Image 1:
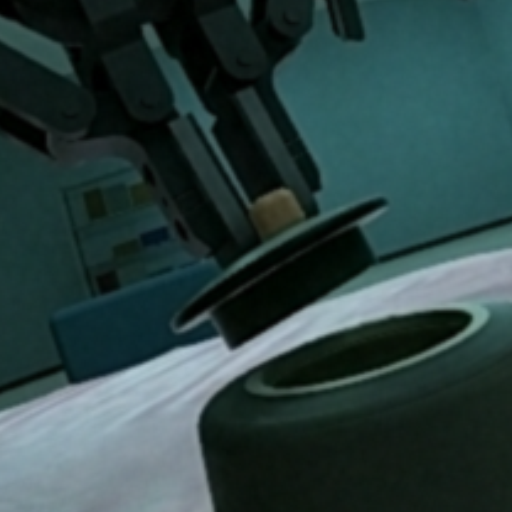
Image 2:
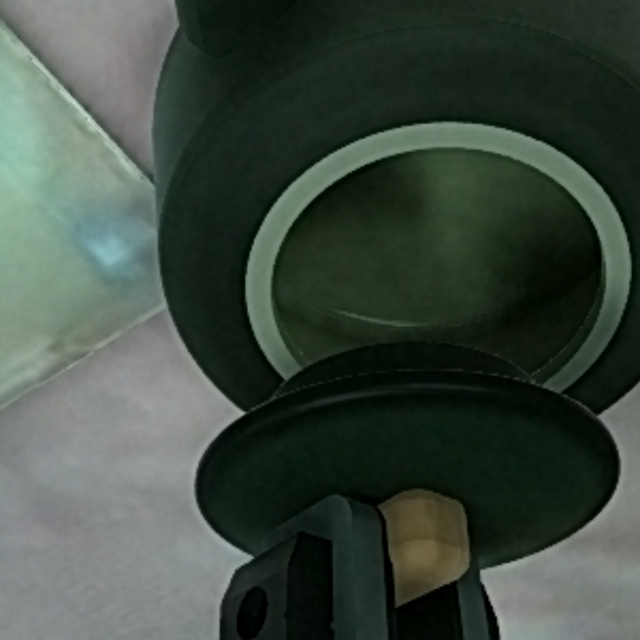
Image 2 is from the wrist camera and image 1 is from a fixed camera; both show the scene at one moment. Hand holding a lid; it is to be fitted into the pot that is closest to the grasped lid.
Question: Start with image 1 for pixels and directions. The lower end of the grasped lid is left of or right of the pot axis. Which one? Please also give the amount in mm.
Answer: Left, 10.9 mm
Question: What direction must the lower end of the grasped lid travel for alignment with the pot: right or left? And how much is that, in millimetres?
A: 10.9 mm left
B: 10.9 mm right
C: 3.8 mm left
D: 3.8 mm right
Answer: B
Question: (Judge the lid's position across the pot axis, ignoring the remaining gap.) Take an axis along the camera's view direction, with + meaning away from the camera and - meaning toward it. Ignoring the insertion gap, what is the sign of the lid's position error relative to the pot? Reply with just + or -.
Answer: +
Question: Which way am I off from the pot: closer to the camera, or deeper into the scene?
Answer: Deeper into the scene.
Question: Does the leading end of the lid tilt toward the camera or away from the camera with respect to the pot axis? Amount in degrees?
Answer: Toward, 6°
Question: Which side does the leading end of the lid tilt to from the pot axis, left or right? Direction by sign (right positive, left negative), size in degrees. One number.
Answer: +14
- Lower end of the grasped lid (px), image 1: (304, 306)
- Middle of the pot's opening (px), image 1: (365, 344)
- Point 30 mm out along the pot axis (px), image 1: (327, 217)
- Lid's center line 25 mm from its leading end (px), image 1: (253, 216)
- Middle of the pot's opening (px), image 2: (440, 298)
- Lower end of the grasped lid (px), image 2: (404, 420)
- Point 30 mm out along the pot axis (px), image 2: (459, 440)
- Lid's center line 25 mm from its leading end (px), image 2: (414, 580)
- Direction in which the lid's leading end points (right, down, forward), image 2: [-0.06, -0.79, 0.61]
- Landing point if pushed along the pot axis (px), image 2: (401, 372)
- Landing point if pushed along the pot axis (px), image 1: (318, 349)
